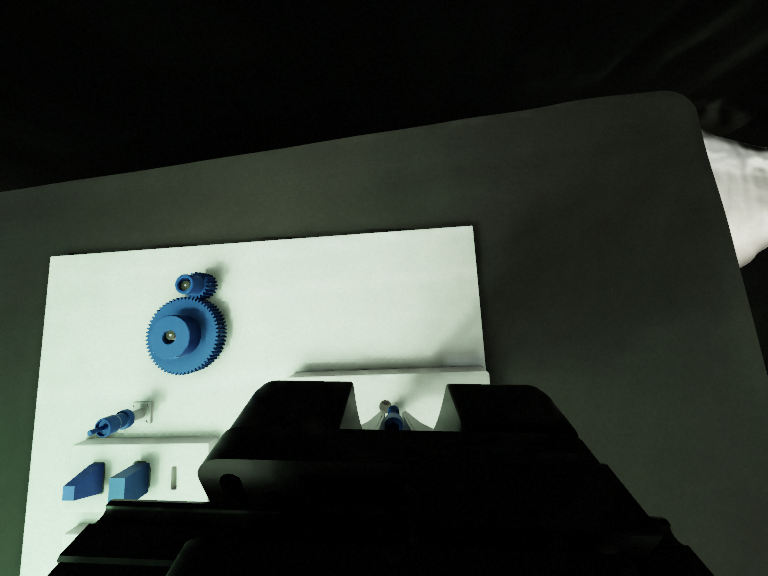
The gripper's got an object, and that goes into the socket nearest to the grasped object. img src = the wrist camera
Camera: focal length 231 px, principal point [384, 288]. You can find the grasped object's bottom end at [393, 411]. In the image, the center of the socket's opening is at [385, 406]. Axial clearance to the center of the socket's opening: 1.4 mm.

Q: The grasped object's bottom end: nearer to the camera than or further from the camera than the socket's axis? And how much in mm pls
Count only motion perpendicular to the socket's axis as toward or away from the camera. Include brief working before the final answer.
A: Leading end at [393, 411], socket at [385, 406]
Gap along the axis ≈ 1.4 mm
Pushed straight in, it lands at [393, 410]
Its miss has a component of 2.3 px further from the camera
Scale that way ≈ 1.44 px/mm
Offset = 2.3 / 1.44 = 1.6 mm
So: further, 1.6 mm
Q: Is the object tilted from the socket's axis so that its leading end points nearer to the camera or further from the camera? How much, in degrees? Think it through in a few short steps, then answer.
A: Leading end at [393, 411]
20 mm back along its center line: [393, 422]
If it were straight, that would be at [392, 424]
The difference has a component of 2.2 px nearer to the camera
At about 1.67 px/mm, that's 2.2 / 1.67 = 1.3 mm
Its back end leans asin(1.3 / 20) = 4° that way, so its leading end points further from the camera
So: further, 4°
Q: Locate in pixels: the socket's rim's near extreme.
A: [386, 400]
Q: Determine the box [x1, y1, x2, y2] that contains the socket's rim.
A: [379, 400, 391, 413]
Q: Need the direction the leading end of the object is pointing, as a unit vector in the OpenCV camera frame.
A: [0.05, 0.16, 0.99]
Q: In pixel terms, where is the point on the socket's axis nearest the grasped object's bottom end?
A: [385, 407]
